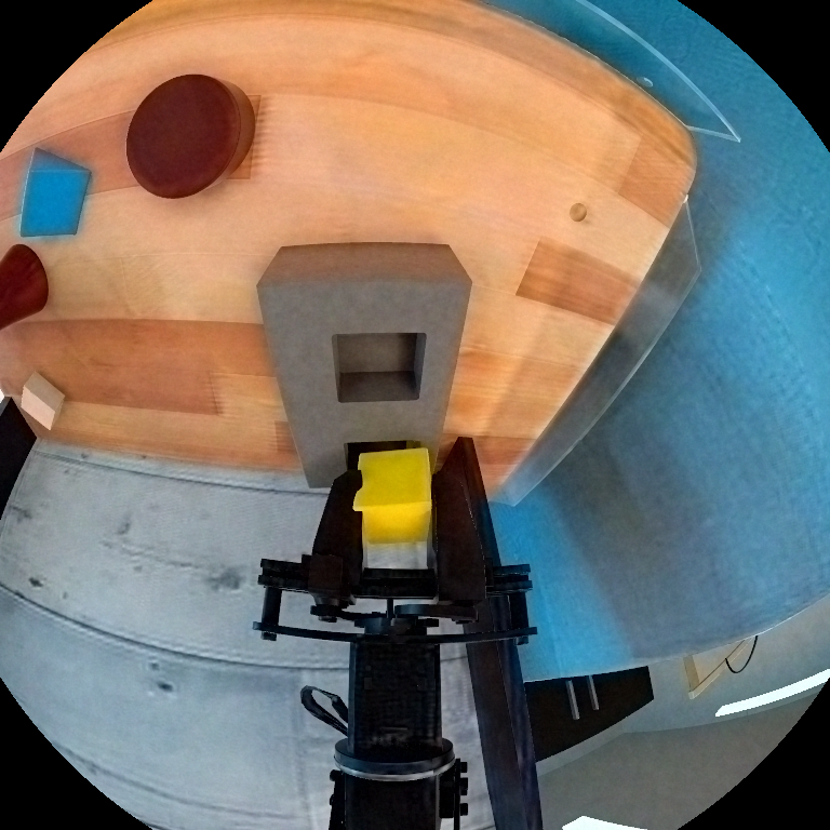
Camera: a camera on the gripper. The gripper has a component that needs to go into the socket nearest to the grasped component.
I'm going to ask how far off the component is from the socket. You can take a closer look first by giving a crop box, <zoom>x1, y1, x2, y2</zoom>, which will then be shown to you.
<zoom>310, 370, 510, 570</zoom>
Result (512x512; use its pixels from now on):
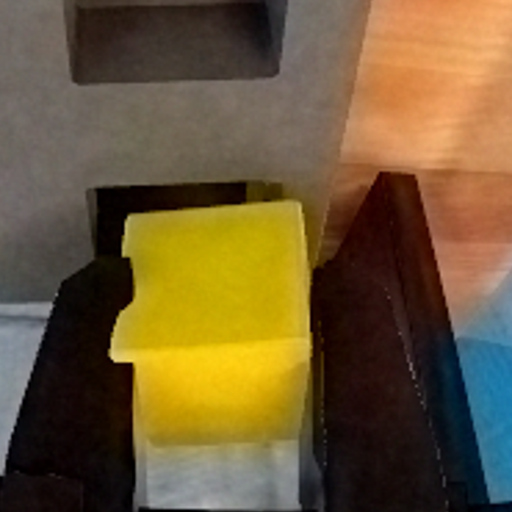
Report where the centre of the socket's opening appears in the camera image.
(176, 236)
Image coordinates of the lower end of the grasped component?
(224, 261)
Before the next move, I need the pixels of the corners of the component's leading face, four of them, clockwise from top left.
(125, 211), (300, 195), (313, 304), (159, 316)
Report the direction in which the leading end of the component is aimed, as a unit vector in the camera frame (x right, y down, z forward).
[-0.02, -0.64, 0.77]
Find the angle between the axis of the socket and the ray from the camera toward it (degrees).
55°
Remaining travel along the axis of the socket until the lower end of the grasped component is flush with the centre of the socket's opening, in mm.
5.5 mm
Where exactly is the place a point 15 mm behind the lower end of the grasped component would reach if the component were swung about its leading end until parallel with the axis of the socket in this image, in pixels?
(233, 338)
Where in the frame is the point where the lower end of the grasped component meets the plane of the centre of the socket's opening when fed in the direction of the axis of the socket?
(221, 235)
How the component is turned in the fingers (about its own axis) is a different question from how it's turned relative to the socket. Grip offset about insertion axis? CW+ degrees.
-9°
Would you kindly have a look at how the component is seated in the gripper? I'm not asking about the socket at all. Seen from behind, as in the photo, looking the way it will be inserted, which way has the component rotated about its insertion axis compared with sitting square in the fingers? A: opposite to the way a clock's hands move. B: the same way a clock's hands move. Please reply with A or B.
A
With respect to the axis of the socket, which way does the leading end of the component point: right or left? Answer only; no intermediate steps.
right
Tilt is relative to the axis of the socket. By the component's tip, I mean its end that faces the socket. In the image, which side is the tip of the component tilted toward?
Right
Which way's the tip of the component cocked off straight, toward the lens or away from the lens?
Away
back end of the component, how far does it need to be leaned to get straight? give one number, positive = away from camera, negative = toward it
+7°
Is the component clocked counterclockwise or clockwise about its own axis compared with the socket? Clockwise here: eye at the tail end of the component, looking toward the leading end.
counterclockwise
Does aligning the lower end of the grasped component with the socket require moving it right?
no
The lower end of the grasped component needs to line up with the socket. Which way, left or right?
left
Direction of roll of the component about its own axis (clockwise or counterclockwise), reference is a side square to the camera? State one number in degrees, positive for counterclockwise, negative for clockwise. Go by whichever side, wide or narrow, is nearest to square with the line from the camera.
9
